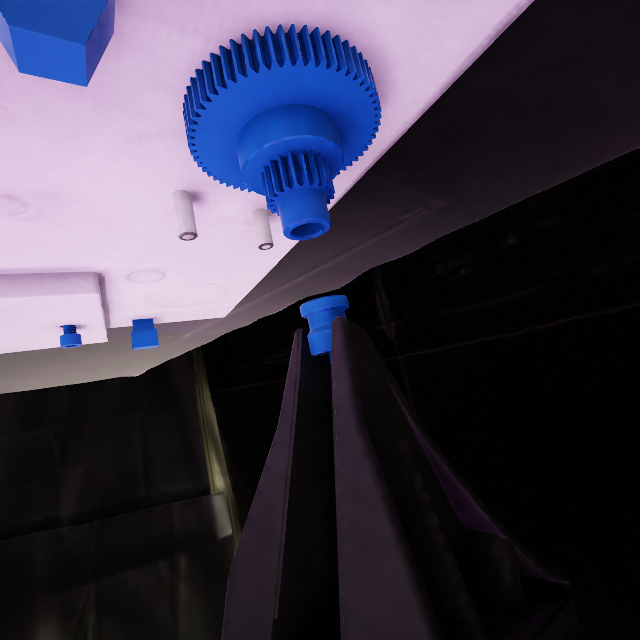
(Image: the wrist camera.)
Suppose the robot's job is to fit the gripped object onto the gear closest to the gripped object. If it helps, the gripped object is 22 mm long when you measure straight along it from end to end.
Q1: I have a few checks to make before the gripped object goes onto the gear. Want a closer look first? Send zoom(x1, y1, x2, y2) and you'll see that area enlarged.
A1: zoom(200, 150, 410, 360)
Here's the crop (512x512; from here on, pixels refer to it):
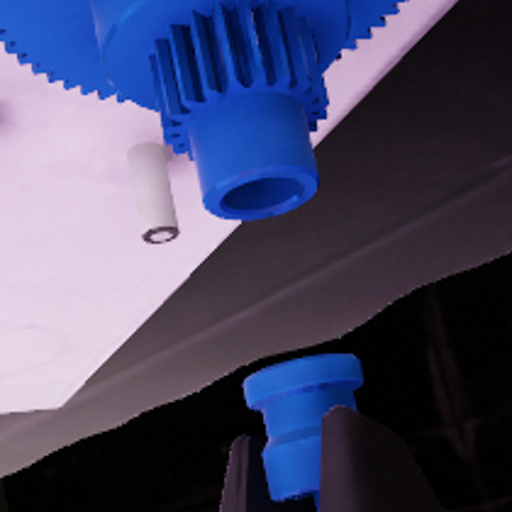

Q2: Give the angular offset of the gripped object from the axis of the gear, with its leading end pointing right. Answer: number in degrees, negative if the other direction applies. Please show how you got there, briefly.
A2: Leading end at (300, 369)
10 mm back along its center line: (317, 449)
If it were straight, that would be at (317, 449)
The difference has a component of 0.3 px right
At about 8.32 px/mm, that's 0.3 / 8.32 = 0.0 mm
Its rear end leans asin(0.0 / 10) = 0° that way
Answer: 0

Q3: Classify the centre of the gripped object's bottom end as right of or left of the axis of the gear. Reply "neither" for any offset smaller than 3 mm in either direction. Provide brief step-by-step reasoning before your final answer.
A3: Leading end at (300, 369), gear at (262, 197)
Gap along the axis ≈ 23.4 mm
Pushed straight on, it lands at (263, 191)
Its miss has a component of 1.8 px right
Scale that way ≈ 7.87 px/mm
Offset = 1.8 / 7.87 = 0.2 mm
Answer: neither

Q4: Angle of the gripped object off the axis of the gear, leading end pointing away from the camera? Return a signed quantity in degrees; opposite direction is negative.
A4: -1

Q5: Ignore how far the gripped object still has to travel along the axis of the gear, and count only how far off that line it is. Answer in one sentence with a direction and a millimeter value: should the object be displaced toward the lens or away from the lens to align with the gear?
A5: It should be displaced 1.7 mm away from the lens.

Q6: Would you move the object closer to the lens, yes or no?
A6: No

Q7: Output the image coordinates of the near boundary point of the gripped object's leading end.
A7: (298, 357)

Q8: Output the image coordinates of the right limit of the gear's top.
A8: (321, 184)

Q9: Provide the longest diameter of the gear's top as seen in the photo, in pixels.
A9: 120 px

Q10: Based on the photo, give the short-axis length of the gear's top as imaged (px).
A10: 48 px

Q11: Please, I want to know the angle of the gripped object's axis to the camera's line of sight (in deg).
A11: 79°

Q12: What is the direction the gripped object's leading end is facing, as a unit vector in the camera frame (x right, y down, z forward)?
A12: [-0.21, -0.97, 0.14]
